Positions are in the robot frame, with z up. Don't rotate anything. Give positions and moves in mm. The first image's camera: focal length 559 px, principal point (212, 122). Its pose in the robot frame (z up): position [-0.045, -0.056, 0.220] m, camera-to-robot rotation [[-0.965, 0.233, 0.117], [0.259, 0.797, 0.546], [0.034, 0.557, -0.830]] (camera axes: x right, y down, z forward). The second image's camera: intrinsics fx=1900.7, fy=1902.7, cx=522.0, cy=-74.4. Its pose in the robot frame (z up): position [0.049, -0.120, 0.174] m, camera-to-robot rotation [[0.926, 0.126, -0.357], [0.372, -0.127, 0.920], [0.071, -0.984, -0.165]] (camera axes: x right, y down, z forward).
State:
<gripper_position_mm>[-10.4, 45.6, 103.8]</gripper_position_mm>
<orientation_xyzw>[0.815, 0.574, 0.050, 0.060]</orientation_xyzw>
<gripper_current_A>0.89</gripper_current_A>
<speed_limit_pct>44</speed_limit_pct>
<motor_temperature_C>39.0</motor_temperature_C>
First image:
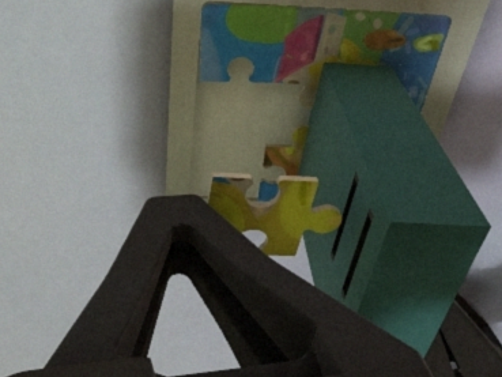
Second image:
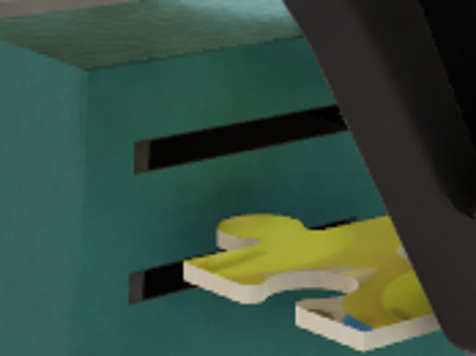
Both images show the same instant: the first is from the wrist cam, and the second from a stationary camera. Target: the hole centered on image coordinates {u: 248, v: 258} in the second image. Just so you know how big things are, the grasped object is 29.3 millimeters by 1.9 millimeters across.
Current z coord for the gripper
103.8
